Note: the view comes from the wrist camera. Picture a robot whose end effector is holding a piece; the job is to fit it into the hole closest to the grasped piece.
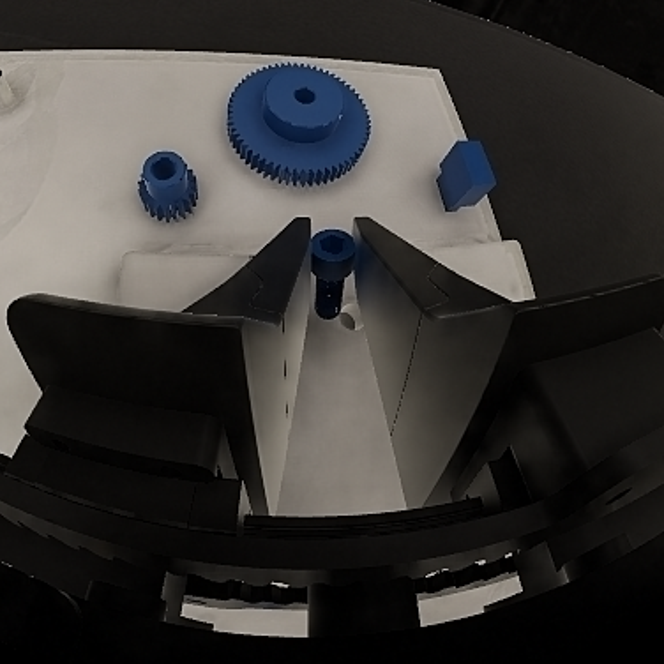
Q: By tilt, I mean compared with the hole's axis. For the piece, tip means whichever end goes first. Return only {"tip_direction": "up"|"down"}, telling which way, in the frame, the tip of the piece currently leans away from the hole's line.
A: {"tip_direction": "down"}
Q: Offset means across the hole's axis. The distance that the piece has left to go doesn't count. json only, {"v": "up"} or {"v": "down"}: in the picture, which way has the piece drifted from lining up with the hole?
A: {"v": "up"}
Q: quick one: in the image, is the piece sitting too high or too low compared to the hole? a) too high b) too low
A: a
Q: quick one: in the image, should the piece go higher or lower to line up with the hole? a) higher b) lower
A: b
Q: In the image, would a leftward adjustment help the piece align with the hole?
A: No
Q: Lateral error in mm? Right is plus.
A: -10 mm
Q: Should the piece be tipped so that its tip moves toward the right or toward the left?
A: Its tip should move toward the left.
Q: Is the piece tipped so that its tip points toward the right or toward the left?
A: Its tip points toward the right.
